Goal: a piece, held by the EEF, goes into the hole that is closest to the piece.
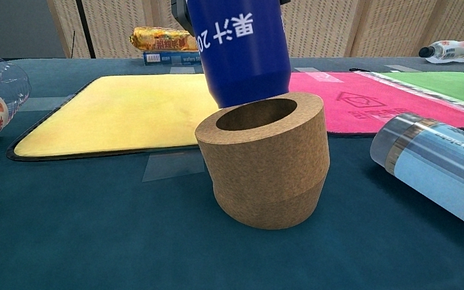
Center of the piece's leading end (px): (253, 100)
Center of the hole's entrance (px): (255, 112)
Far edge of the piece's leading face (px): (252, 99)
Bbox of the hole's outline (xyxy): [215, 98, 296, 130]
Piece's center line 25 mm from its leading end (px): (245, 63)
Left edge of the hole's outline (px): (215, 123)
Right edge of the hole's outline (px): (296, 102)
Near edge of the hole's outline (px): (258, 127)
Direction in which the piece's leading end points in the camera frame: [0.23, 0.95, 0.20]
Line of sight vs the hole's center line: 73°
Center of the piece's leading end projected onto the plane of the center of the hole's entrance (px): (255, 111)
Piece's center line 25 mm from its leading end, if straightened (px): (244, 63)
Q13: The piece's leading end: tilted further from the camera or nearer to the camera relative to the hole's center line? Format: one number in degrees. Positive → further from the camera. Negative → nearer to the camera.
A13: -13
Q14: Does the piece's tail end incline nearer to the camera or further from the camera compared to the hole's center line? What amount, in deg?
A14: 13° further
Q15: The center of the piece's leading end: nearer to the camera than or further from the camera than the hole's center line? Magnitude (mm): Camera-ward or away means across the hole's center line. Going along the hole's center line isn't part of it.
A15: Hard to tell from this view: somewhere between 2.0 mm nearer and 9.0 mm further. A closer look or another angle would help.
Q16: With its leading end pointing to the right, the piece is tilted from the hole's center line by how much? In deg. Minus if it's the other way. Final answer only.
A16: -2
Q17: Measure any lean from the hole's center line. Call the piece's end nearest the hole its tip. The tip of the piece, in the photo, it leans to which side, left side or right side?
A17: left
